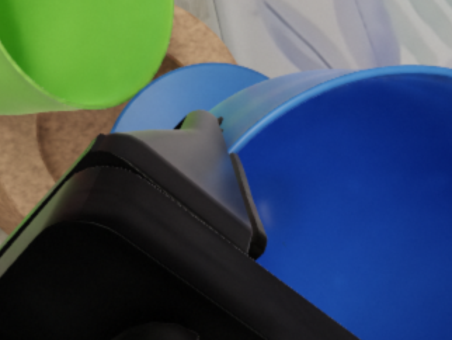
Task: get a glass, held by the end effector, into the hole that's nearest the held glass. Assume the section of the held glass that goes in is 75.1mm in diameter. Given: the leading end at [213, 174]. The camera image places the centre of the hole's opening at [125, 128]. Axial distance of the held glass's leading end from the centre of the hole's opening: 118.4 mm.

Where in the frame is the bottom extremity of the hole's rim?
[126, 214]
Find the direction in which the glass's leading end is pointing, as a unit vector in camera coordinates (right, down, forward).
[-0.23, -0.18, 0.96]
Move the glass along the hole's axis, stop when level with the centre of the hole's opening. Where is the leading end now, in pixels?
[159, 152]
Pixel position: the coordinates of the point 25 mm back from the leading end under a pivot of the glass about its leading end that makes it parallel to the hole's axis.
[230, 181]
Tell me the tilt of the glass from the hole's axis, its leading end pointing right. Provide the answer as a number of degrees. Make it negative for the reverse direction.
0.7
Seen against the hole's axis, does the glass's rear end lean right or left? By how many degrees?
0.7° left
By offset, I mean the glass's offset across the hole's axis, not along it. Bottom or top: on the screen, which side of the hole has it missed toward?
bottom
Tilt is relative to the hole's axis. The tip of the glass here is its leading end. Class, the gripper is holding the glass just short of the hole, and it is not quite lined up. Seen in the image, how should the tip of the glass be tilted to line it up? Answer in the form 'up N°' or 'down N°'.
down 2.8°
